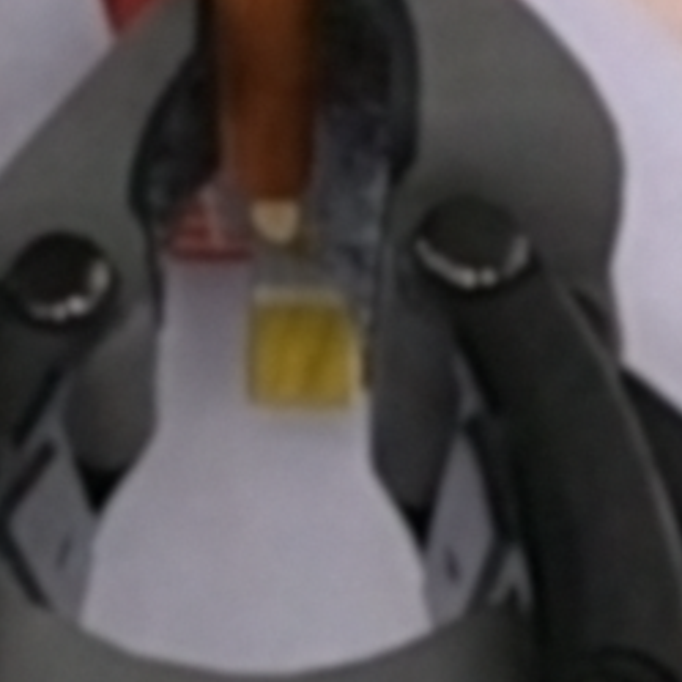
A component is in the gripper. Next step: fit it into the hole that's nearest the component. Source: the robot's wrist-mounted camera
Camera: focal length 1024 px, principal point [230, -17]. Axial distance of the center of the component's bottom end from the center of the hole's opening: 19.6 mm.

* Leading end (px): [275, 229]
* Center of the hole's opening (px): [302, 238]
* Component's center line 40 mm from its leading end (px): [270, 47]
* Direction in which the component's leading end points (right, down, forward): [0.05, 0.74, 0.67]
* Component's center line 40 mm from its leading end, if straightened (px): [267, 99]
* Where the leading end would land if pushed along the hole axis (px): [277, 275]
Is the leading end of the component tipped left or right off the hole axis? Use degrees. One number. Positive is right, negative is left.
-0.5
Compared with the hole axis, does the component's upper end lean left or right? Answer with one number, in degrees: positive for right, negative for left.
0.5
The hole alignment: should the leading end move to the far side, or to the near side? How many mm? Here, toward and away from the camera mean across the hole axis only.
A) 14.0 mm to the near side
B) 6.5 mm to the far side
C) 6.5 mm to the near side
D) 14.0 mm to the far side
B
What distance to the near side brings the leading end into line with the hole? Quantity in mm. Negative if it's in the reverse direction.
-6.5
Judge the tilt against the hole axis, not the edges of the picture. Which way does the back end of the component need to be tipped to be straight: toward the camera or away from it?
The back end needs to be tipped toward the camera.
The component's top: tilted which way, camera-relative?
Away from the camera.
